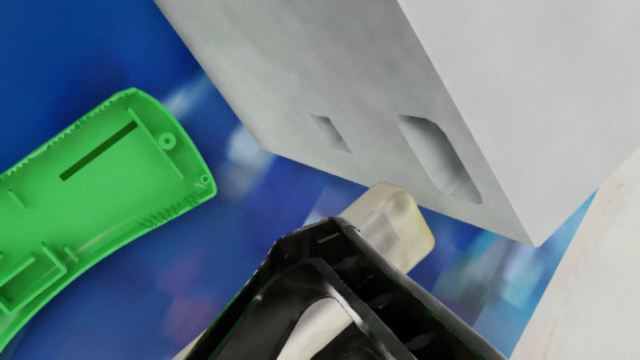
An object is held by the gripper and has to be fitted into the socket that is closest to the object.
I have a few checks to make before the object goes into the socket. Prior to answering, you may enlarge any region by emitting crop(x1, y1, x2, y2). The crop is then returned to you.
crop(290, 40, 530, 280)
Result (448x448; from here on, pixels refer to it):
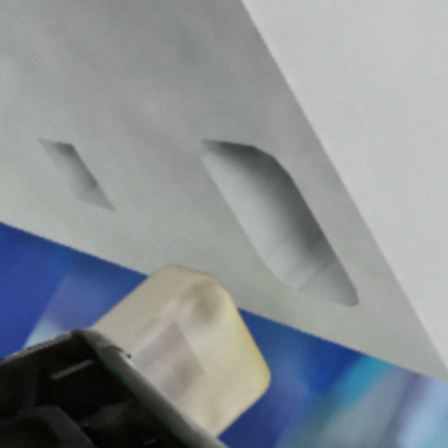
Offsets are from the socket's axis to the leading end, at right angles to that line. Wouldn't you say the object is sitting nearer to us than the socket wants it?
No
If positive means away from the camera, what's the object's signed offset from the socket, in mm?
+8 mm
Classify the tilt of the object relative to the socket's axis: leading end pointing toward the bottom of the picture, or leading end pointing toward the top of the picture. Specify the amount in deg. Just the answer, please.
1 deg down
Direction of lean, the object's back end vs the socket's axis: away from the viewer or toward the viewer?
toward
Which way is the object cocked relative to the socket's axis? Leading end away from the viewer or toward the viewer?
away
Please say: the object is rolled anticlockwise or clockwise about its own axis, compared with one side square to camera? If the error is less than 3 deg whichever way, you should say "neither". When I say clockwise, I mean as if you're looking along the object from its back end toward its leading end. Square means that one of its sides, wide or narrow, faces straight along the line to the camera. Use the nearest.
clockwise
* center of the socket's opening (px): (276, 222)
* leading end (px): (225, 316)
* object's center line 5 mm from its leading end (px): (189, 349)
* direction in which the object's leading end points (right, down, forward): [0.73, -0.61, 0.29]
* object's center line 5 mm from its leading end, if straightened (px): (189, 350)
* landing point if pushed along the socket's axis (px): (276, 270)
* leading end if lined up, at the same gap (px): (222, 271)
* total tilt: 3 deg
